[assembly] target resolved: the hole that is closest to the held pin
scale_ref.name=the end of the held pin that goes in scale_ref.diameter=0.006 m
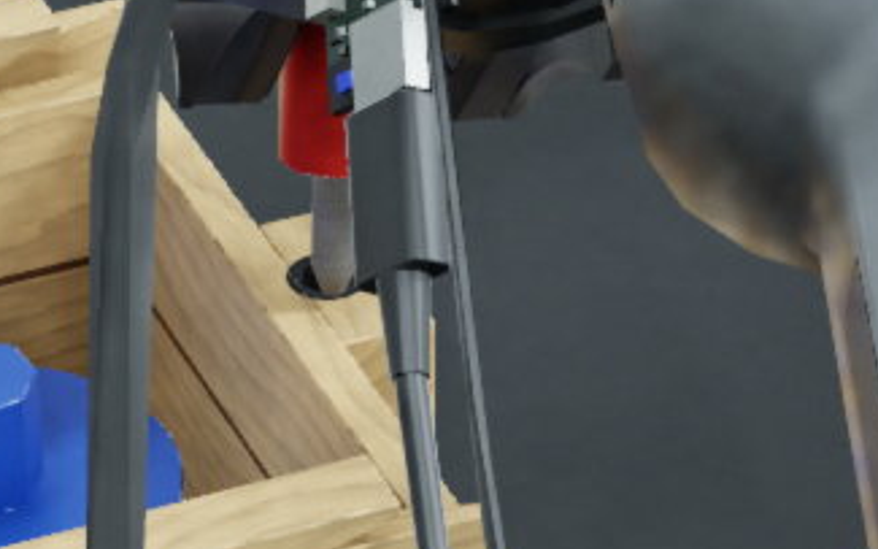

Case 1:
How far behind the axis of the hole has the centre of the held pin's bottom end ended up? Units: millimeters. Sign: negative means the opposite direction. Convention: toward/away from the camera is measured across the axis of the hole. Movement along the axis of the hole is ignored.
-6.6
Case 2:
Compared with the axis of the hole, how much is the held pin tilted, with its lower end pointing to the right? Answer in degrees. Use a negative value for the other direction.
-2
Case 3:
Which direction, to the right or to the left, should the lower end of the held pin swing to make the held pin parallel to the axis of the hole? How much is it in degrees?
2° right
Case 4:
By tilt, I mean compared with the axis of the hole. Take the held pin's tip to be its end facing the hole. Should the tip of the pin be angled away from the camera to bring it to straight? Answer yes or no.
yes
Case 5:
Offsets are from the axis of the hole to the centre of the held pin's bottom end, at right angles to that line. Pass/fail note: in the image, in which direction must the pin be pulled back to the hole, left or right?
Left
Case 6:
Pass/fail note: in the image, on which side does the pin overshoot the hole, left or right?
Right
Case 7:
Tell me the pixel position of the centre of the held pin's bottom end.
(333, 293)
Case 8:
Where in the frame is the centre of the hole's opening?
(327, 276)
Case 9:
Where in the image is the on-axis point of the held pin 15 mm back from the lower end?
(335, 183)
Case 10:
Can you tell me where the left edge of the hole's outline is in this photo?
(299, 276)
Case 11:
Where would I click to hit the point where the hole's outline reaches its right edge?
(355, 275)
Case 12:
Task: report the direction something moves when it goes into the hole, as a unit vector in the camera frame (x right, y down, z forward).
[0.03, 0.80, 0.59]
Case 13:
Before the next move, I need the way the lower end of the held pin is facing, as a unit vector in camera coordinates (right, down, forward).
[-0.01, 0.93, 0.36]
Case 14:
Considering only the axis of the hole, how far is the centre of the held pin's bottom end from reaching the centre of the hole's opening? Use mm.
1.9 mm
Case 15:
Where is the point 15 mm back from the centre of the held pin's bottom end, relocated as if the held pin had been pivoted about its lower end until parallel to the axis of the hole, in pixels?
(331, 196)
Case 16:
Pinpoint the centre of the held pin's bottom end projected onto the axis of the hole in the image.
(327, 264)
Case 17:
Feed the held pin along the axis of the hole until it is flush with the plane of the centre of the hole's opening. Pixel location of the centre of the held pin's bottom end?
(333, 304)
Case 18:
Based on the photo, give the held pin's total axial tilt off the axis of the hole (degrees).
15
